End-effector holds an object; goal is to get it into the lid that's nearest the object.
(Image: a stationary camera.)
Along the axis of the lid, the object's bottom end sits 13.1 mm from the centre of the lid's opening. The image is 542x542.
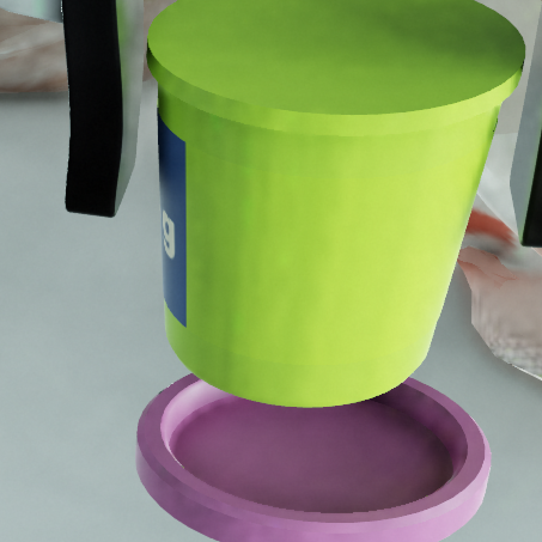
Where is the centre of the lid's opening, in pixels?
[311, 431]
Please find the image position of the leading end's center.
[295, 336]
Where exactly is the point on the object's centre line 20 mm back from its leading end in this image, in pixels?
[305, 217]
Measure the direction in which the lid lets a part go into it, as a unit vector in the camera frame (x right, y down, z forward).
[0.01, 0.88, 0.48]
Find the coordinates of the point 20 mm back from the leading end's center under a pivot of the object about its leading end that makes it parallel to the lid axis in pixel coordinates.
[305, 209]
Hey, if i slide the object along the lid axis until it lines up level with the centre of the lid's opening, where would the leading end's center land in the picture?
[289, 413]
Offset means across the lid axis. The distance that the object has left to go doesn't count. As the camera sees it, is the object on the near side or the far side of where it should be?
the far side
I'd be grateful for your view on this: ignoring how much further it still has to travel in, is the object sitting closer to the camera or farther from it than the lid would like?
farther
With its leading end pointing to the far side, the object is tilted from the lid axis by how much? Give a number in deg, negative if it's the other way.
6
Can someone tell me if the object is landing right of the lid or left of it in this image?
It's landing left of it.
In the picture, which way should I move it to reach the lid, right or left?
right
